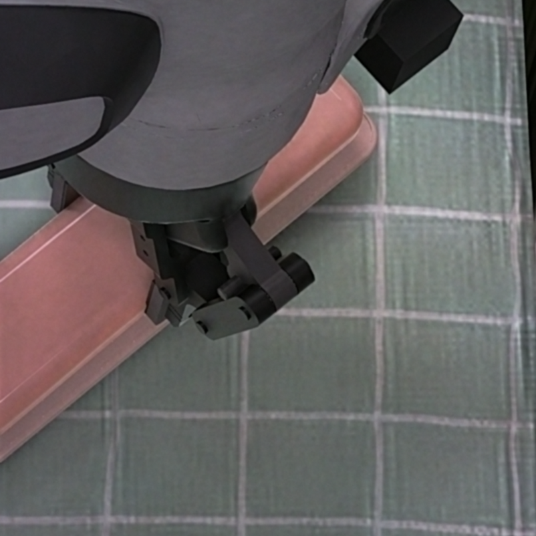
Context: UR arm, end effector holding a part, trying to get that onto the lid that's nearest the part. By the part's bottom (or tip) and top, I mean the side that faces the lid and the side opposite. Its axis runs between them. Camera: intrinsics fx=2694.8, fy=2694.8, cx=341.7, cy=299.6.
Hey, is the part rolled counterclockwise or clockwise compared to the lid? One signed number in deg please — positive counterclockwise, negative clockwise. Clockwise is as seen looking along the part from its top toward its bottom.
0

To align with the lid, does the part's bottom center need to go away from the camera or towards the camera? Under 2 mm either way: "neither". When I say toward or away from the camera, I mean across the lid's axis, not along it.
neither

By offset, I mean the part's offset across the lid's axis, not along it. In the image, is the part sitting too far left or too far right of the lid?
Left

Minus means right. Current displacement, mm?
5 mm

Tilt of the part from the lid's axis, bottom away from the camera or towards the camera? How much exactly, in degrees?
Away, 4 deg

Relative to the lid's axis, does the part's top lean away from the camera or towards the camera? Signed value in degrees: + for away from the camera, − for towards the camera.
-4
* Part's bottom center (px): (127, 248)
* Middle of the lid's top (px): (143, 262)
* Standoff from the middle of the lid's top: 13 mm
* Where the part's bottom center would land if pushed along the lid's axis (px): (128, 260)
